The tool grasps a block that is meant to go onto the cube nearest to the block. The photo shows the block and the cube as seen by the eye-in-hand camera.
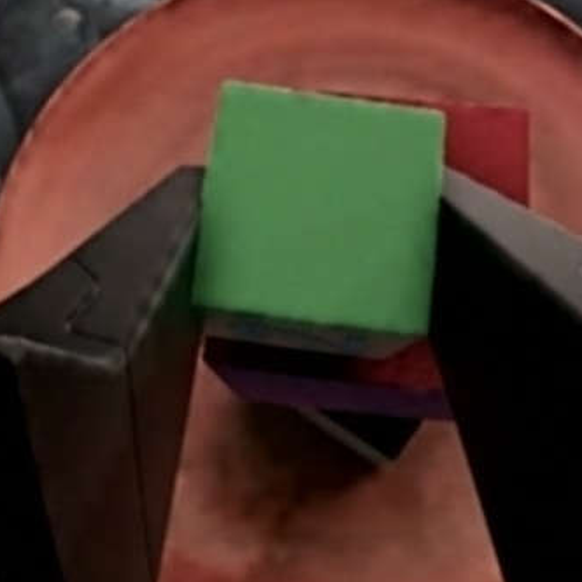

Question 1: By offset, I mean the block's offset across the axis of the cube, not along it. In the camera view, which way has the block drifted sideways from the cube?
To the left

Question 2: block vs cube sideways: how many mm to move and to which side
11.8 mm, right

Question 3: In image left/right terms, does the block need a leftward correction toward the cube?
No

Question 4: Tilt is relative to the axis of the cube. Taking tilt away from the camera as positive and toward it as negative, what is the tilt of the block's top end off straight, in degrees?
-4°

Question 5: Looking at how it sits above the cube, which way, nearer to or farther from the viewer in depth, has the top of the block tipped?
Toward the viewer

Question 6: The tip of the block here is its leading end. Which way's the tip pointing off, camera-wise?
Away from the camera.

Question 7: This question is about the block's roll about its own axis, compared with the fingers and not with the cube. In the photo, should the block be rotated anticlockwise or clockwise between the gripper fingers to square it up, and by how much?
It should be rotated 9° anticlockwise between the fingers.

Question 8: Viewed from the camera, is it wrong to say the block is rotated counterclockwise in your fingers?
Yes

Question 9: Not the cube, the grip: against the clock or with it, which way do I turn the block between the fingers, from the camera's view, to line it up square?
against

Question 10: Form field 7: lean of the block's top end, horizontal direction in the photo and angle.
Right, 7°

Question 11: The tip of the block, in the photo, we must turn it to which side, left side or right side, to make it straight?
right

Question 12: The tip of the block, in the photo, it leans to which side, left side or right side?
left

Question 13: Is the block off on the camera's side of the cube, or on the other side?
the camera's side

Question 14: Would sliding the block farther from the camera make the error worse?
No

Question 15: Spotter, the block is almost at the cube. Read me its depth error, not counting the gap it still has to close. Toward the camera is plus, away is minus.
+6.0 mm
